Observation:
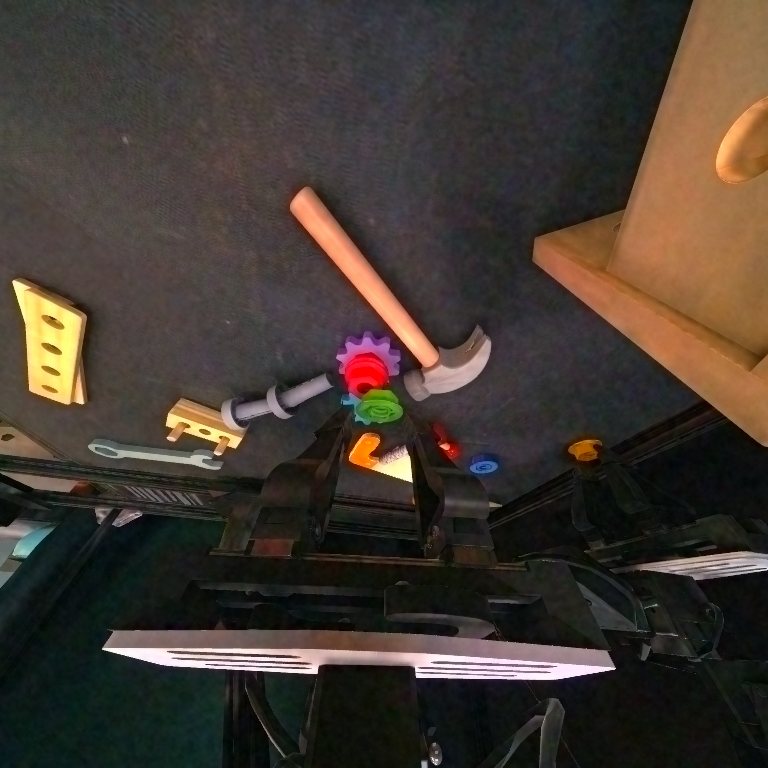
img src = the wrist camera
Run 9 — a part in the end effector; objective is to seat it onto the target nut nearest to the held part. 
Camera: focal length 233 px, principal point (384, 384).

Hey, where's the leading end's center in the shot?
(380, 397)

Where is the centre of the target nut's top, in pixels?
(365, 388)

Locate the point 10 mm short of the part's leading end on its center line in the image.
(379, 409)

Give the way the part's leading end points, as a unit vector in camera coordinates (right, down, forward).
[0.04, -0.83, 0.55]

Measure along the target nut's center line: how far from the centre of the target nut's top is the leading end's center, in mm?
4 mm

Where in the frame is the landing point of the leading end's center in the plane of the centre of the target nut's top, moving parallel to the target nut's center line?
(380, 393)

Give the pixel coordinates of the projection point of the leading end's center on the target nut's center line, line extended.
(364, 392)

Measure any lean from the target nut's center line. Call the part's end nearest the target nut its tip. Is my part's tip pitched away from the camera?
No.

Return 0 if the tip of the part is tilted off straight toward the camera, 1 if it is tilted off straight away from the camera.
0

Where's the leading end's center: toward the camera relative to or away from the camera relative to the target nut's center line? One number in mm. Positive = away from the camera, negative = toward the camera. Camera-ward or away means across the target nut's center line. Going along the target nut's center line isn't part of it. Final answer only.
4
